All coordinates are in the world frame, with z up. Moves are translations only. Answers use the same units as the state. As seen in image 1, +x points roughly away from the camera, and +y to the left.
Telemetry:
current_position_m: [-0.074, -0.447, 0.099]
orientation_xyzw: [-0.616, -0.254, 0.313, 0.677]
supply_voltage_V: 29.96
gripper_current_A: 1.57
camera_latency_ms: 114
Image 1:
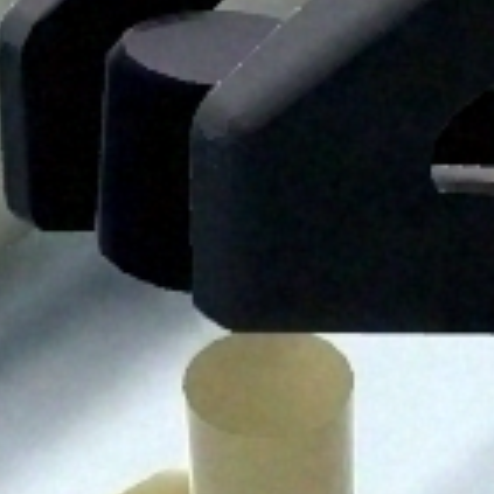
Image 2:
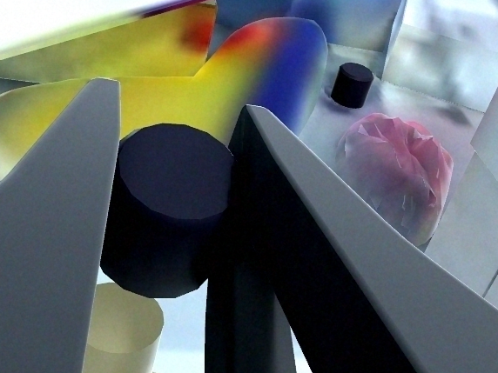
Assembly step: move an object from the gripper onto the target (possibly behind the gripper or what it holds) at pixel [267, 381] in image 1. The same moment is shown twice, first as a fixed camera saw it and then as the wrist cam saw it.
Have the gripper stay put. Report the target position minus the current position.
[0.000, 0.000, 0.000]
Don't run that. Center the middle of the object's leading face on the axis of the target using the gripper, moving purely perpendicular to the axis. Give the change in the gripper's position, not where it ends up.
[-0.001, -0.003, 0.000]
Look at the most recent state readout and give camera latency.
114 ms
